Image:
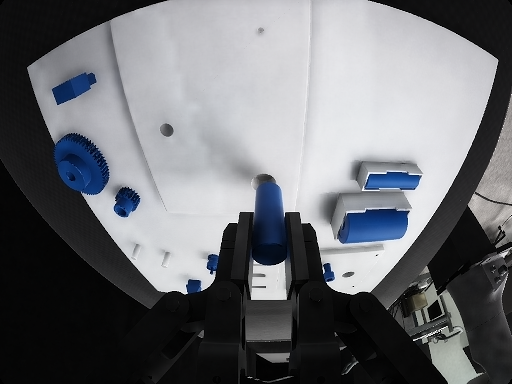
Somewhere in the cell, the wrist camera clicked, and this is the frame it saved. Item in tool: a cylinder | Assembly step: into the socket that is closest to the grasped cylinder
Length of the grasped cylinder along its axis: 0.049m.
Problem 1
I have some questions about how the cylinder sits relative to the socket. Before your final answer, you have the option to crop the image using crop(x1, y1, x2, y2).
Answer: crop(160, 130, 330, 300)
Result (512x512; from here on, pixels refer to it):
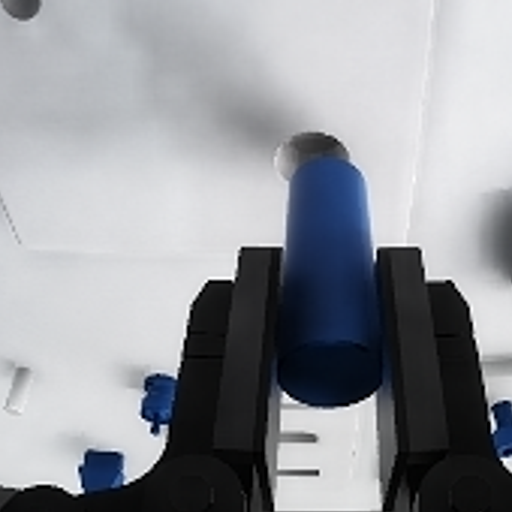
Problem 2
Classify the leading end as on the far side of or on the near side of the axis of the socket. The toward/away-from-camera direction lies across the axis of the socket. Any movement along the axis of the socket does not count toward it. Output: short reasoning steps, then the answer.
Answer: Leading end at (327, 189), socket at (312, 162)
Gap along the axis ≈ 14.5 mm
Pushed straight in, it lands at (326, 145)
Its miss has a component of 16.7 px to the near side
Scale that way ≈ 3.46 px/mm
Offset = 16.7 / 3.46 = 4.8 mm
Answer: Near side
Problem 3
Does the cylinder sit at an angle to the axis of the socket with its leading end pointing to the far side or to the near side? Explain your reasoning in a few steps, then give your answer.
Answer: Leading end at (327, 189)
30 mm back along its center line: (329, 290)
If it were straight, that would be at (329, 306)
The difference has a component of 15.1 px to the near side
At about 3.61 px/mm, that's 15.1 / 3.61 = 4.2 mm
Its back end leans asin(4.2 / 30) = 8° that way, so its leading end points to the far side
Answer: Far side
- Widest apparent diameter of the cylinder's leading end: 79 px
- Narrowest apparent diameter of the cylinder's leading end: 65 px
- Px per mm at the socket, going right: 4.4
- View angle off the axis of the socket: 40°
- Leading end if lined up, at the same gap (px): (312, 206)
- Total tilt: 8°
